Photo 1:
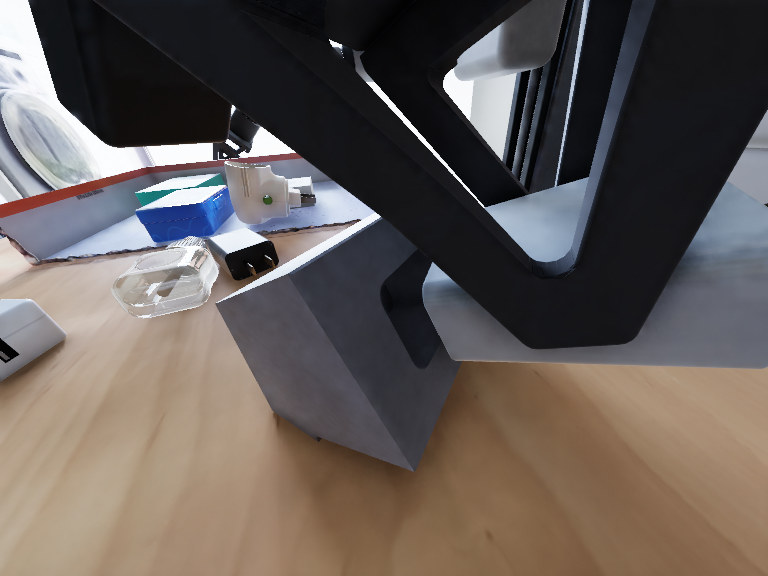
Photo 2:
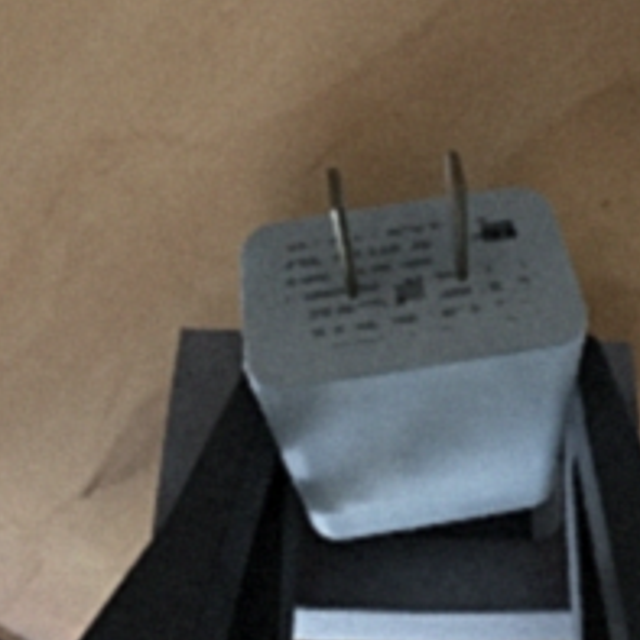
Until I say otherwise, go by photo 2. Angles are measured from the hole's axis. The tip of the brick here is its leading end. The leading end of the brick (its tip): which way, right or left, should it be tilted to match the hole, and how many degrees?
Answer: Left, 6°

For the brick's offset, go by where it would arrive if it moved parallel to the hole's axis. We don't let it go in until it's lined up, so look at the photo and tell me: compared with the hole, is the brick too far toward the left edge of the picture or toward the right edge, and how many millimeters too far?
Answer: Toward the left edge, 3.3 mm

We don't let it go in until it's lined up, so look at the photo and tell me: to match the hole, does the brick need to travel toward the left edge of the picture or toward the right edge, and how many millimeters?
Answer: Toward the right edge, 3.3 mm

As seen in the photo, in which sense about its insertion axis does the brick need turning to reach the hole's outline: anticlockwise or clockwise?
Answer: clockwise

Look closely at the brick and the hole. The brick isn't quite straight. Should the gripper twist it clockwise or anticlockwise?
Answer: clockwise

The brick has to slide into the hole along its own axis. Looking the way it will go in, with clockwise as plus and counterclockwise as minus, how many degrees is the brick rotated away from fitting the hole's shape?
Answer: -10°

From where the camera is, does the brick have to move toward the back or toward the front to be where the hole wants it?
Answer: back

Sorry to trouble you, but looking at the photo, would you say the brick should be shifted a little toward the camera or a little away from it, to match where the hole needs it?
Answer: away

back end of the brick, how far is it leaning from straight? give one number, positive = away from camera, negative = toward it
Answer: +5°

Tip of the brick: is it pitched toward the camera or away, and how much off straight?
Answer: Toward, 5°

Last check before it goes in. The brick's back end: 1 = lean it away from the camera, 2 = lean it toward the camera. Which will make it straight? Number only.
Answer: 2
